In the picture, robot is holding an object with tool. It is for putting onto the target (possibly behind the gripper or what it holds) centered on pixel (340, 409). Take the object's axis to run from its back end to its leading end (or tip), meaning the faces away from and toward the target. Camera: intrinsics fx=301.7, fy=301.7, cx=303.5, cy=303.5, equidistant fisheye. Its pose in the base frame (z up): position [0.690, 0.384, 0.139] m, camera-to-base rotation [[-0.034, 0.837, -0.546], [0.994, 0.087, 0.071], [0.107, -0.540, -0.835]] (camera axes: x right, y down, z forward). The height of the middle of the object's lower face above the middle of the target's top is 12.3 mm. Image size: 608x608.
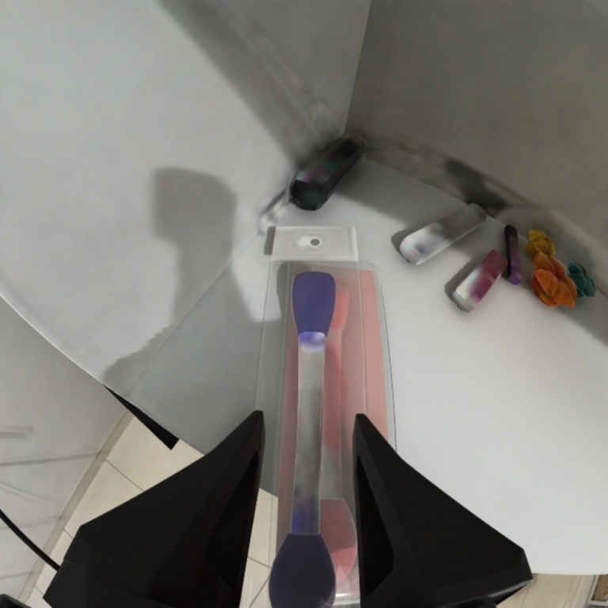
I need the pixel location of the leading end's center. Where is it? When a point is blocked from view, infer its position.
(310, 404)

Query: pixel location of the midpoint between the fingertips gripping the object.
(309, 424)

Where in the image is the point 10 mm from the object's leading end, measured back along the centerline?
(309, 398)

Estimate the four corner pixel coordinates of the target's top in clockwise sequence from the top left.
(298, 272), (375, 279), (389, 569), (283, 575)

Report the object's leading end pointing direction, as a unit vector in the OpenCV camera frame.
[0.04, 0.52, 0.85]

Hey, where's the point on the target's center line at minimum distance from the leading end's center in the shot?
(347, 402)

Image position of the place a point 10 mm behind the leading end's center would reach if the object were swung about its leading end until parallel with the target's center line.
(313, 397)

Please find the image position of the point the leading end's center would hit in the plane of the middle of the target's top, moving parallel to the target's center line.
(306, 410)

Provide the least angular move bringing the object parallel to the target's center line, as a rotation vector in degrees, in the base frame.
[-8, -2, 0]

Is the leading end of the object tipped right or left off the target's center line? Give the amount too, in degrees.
right, 8 deg

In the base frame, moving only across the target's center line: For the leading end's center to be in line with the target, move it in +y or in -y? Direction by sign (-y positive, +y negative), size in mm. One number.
-15

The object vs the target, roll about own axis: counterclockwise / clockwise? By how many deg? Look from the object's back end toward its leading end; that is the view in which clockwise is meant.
0 deg

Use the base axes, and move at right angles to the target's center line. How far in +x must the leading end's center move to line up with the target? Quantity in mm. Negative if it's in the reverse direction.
-1

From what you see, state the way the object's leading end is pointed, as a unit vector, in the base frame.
[-0.03, 0.14, -0.99]

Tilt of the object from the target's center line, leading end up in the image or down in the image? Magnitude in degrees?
up, 1 deg

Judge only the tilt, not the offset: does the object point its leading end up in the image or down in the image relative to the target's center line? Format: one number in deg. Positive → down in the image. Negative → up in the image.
-1

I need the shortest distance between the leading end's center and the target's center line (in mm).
15 mm
